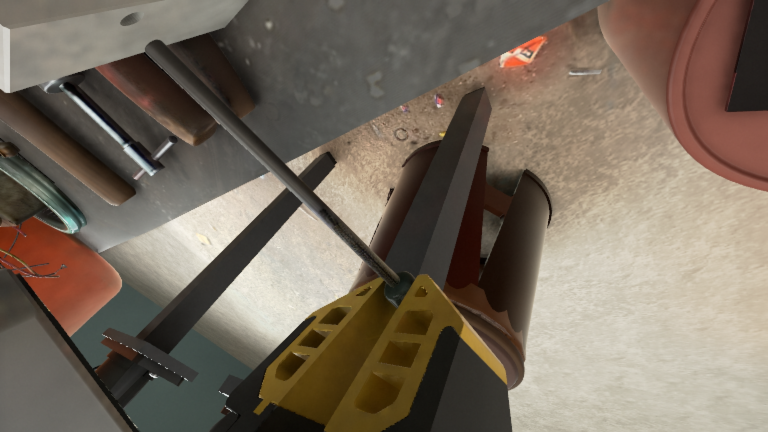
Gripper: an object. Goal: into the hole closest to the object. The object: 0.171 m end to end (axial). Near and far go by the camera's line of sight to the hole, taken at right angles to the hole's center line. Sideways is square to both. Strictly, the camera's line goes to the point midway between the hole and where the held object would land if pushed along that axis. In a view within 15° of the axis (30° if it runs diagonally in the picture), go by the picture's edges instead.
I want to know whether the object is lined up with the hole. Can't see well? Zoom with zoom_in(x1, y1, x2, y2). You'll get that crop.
zoom_in(30, 0, 250, 220)
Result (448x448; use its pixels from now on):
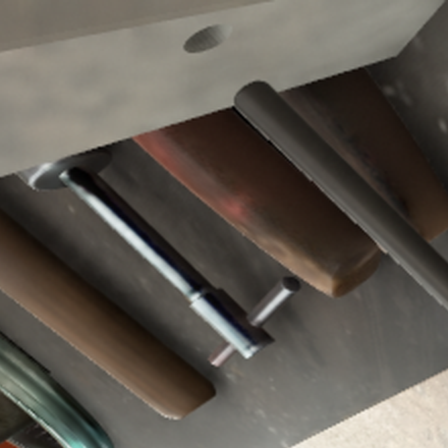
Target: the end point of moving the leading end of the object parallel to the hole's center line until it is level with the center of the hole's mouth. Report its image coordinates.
[195, 28]
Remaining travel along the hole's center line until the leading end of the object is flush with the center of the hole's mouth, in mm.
7.2 mm
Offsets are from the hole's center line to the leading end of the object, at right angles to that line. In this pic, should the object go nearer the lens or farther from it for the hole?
Farther
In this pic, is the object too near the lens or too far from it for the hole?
Too near
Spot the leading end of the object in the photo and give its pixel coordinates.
[248, 91]
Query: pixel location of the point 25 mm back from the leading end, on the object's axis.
[412, 256]
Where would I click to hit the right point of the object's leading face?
[264, 79]
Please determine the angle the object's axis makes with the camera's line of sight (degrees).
70°
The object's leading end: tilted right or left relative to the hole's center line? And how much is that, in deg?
left, 6°
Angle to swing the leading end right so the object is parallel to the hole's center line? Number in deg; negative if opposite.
6
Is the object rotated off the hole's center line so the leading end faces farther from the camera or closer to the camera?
farther
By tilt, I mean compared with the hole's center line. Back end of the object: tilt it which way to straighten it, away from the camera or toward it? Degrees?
Away from the camera, 6°
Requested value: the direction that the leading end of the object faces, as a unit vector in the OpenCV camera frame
[-0.59, -0.69, -0.42]
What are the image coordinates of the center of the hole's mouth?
[208, 38]
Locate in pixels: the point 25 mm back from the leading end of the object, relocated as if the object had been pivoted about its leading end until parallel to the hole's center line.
[396, 268]
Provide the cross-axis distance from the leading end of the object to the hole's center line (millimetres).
4.0 mm
